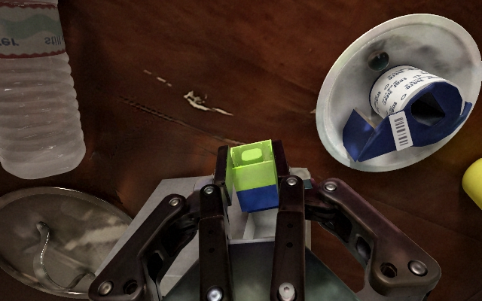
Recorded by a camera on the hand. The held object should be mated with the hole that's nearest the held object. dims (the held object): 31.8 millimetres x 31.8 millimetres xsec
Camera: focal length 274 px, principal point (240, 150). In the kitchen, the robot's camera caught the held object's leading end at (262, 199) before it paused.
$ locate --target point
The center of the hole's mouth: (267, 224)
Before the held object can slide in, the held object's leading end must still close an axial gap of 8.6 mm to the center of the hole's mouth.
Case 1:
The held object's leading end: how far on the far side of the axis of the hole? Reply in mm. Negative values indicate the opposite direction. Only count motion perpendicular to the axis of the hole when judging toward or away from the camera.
19.2
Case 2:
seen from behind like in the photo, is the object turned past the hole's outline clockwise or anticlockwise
anticlockwise
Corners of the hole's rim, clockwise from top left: (249, 209), (292, 208), (289, 243), (241, 243)
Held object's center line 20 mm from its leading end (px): (257, 179)
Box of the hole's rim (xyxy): [241, 208, 292, 243]
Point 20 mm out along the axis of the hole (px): (262, 204)
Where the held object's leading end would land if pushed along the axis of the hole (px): (264, 207)
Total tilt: 1°
